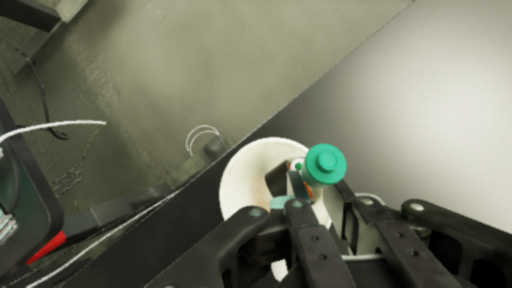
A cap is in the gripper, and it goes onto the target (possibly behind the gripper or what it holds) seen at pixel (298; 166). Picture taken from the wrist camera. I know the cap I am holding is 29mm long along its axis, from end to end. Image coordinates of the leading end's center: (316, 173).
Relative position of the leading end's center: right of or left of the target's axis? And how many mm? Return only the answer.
Right, 13.7 mm
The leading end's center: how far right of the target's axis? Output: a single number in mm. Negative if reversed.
13.7
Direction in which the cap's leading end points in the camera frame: [0.00, 0.32, 0.95]
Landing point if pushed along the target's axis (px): (320, 169)
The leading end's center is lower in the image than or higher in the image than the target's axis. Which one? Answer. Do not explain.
Lower
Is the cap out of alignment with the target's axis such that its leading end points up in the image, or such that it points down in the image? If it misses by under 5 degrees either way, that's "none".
Down
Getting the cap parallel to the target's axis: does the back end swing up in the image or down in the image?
Down
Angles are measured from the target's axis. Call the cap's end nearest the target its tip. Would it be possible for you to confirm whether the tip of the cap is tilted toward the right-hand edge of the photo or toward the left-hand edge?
It is tilted toward the left-hand edge.
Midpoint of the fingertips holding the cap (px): (311, 186)
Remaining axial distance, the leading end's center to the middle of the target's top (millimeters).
Hard to tell when looking along the axis: about 23 to 43 mm. A look from the side would help.
